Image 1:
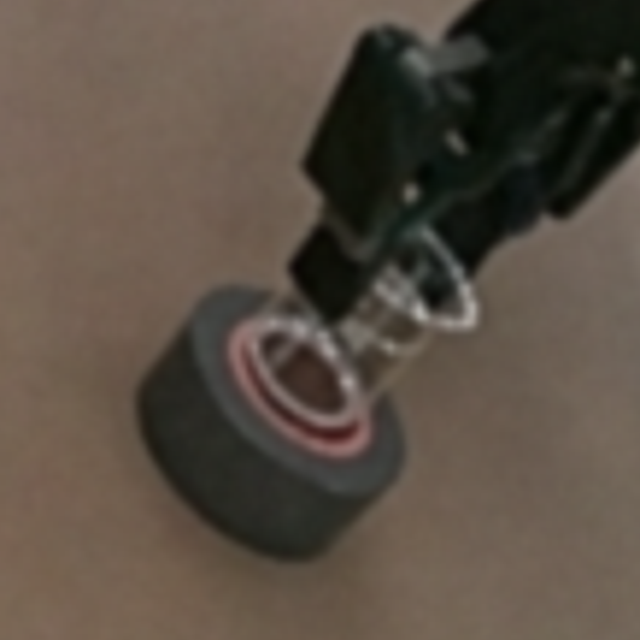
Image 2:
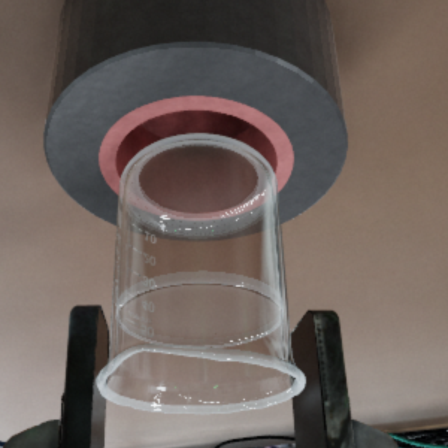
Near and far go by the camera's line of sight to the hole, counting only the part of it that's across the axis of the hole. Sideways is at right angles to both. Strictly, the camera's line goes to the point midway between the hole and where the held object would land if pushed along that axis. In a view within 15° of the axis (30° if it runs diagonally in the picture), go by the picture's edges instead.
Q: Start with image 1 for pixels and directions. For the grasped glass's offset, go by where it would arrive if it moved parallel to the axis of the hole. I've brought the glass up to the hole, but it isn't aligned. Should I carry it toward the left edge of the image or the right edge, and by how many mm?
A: The right edge, 2.1 mm
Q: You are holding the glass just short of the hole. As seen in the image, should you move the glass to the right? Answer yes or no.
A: Yes
